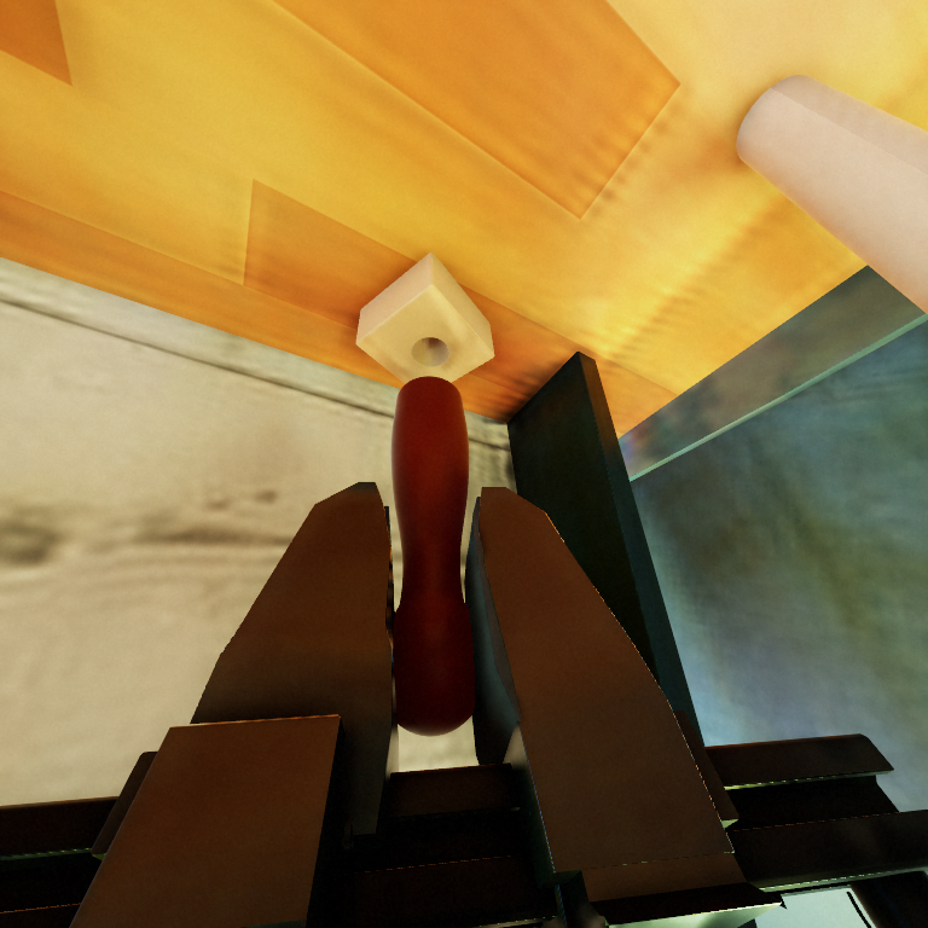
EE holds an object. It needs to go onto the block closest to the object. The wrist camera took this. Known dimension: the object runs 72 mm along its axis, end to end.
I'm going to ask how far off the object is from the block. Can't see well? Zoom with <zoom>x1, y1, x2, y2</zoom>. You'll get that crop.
<zoom>140, 270, 610, 740</zoom>
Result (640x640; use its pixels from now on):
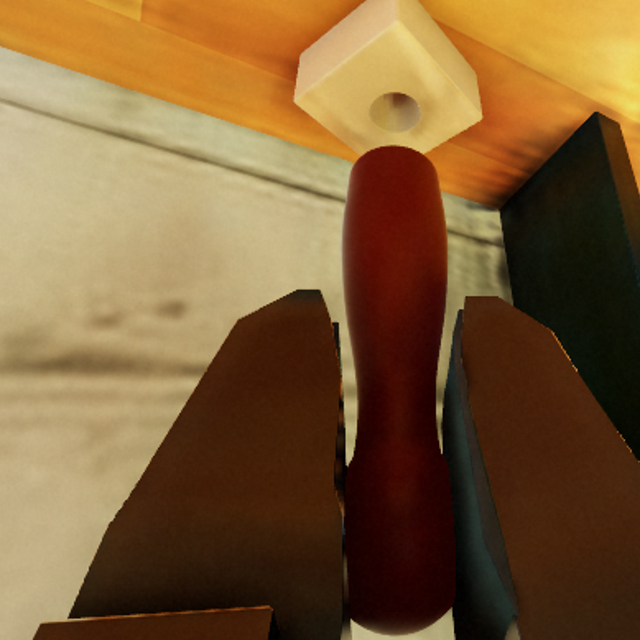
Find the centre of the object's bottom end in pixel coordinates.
[394, 179]
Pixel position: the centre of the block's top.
[391, 111]
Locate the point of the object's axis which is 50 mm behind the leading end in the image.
[397, 431]
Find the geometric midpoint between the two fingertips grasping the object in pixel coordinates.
[396, 361]
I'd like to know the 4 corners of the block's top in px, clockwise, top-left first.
[291, 101], [398, 19], [484, 119], [385, 178]
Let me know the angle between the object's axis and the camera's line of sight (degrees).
41°
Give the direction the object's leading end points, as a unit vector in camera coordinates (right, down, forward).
[-0.07, -0.77, 0.63]
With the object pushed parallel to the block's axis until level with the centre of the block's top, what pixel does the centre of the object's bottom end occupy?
[393, 109]
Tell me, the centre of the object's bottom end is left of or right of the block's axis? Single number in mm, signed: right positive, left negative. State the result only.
0.5
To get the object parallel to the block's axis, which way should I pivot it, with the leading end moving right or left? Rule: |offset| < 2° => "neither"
neither
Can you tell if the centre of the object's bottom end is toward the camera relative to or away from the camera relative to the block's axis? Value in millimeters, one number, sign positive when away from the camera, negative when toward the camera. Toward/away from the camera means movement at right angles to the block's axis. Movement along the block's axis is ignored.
-0.5
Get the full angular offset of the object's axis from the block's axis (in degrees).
6°
